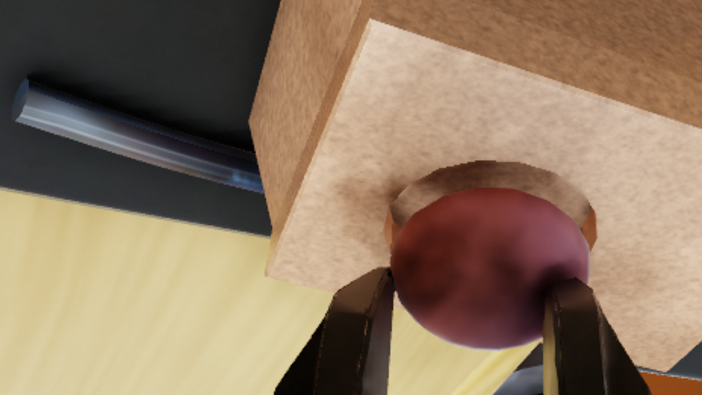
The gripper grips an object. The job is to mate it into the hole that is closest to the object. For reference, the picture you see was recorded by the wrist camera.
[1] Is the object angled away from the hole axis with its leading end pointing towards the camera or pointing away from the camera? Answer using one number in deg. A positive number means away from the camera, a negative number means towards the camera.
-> 9.2

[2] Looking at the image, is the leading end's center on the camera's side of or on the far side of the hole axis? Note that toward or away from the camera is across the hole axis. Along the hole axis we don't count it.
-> Camera's side

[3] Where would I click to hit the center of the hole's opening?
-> (490, 234)

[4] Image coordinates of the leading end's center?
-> (490, 258)

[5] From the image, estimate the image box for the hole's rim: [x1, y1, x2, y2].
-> [384, 160, 596, 297]

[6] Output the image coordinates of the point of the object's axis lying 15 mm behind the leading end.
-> (490, 312)

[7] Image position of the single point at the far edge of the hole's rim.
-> (491, 297)

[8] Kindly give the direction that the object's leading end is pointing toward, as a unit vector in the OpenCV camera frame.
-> [0.01, -0.67, 0.74]

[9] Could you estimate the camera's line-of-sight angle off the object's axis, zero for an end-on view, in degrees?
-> 42.9°

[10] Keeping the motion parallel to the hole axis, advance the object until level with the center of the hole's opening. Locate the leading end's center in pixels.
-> (490, 224)
